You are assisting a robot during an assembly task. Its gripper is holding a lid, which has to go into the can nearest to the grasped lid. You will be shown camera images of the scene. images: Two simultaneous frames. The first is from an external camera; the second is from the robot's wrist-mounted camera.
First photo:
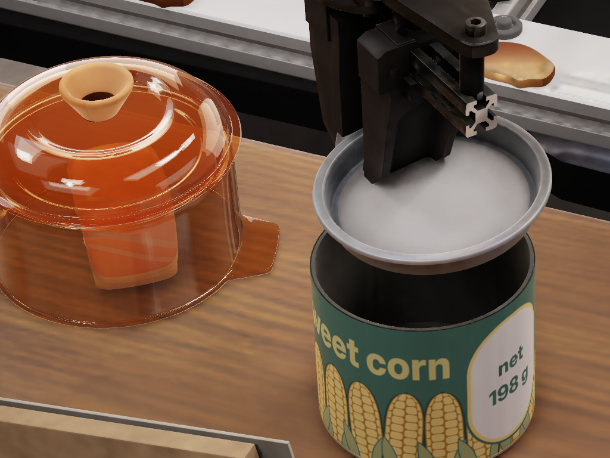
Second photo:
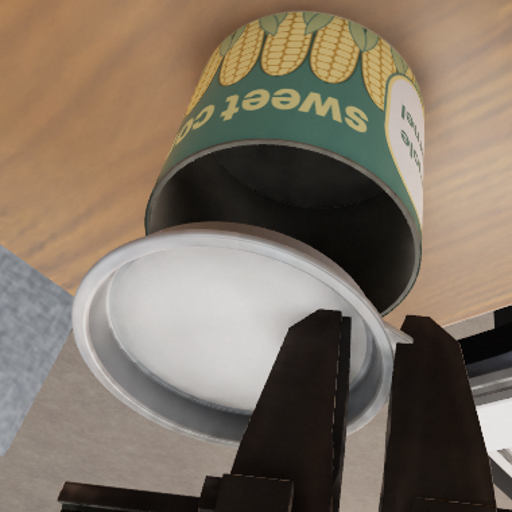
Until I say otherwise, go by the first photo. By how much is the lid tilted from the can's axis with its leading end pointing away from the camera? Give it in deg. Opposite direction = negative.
3
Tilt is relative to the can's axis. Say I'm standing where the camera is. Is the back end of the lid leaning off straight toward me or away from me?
Toward
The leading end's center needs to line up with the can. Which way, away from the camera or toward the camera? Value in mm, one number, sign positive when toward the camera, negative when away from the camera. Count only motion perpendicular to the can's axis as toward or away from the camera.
-4
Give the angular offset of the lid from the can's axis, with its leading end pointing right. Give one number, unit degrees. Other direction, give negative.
4
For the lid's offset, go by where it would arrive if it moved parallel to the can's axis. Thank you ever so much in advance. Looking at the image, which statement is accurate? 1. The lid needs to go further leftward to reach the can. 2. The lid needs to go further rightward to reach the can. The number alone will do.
1
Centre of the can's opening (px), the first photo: (422, 259)
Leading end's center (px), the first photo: (434, 204)
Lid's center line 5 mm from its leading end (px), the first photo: (432, 191)
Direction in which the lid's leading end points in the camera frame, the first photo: [0.13, 0.76, 0.64]
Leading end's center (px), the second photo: (241, 329)
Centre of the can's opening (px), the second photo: (282, 251)
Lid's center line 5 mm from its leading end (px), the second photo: (236, 347)
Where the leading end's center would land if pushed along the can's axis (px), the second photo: (259, 253)
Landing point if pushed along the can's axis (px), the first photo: (435, 268)
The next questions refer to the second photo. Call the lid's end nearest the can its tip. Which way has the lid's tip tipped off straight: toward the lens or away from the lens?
Away from the lens, by 5°.
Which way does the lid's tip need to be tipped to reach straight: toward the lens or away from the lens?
Toward the lens, by 5°.
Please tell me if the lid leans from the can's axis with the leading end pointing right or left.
Right
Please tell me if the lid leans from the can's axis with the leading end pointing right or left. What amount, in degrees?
2° right
